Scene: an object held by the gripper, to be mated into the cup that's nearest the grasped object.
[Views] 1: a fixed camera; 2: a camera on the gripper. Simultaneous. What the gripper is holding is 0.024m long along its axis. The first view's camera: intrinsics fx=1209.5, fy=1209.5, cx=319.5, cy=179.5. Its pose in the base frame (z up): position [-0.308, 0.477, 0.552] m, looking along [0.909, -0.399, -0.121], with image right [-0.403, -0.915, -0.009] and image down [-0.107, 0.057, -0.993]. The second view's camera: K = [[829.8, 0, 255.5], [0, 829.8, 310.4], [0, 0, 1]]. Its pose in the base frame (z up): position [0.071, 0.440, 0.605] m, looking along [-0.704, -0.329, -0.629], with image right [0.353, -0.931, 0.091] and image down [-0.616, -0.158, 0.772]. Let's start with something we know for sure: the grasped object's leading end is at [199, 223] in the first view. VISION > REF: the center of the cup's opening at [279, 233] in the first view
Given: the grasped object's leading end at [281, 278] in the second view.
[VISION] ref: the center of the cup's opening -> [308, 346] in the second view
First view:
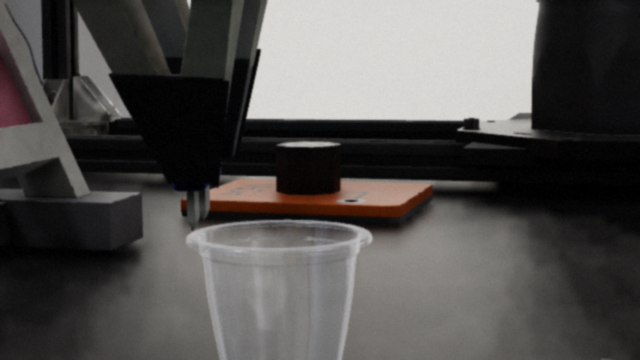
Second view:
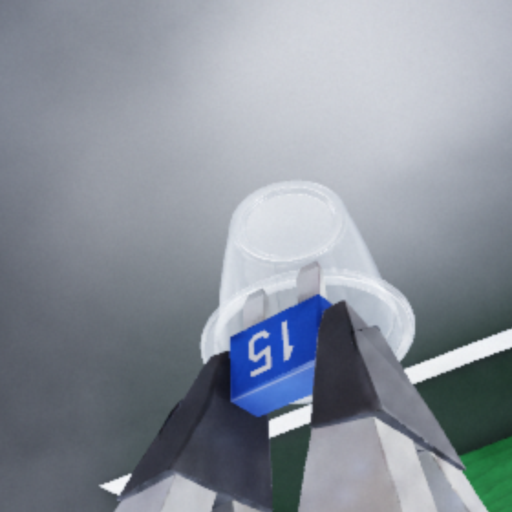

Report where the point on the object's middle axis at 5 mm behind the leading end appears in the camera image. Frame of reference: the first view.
[198, 203]
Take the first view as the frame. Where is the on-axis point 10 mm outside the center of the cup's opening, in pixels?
[278, 191]
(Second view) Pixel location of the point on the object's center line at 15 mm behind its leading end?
[286, 347]
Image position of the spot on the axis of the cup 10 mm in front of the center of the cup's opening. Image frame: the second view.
[315, 387]
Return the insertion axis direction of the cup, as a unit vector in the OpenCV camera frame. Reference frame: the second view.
[-0.09, -0.77, 0.63]
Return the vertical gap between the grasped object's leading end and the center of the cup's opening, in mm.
0.6
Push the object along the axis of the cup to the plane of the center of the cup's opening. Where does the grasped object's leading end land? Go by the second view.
[281, 275]
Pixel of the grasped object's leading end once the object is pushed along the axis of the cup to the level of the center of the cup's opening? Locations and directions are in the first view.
[199, 226]
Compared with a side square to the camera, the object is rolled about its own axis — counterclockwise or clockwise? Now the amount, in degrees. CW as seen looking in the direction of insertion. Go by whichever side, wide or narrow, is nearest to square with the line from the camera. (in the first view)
12.9° clockwise
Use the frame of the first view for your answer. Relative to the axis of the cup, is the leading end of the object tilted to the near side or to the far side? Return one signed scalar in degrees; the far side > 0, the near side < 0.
+4.1
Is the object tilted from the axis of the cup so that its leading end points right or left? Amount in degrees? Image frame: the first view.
0.7° right
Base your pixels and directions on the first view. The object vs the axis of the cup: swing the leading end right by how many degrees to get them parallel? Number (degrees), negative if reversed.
-0.7
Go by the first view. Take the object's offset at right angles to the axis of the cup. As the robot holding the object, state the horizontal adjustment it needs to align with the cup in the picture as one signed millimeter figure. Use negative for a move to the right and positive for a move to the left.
-19.1 mm
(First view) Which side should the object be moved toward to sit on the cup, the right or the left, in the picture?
right
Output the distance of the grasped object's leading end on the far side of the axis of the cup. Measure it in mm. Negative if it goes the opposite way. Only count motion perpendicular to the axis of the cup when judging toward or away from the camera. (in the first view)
+12.8
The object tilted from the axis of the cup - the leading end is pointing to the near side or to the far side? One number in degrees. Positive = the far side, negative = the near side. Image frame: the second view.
-2.2
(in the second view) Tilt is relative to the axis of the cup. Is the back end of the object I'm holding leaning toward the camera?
No.
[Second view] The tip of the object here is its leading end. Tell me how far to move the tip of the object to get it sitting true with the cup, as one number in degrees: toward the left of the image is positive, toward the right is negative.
3.5°
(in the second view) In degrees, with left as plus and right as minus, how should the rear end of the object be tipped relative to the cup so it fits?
-3.5°
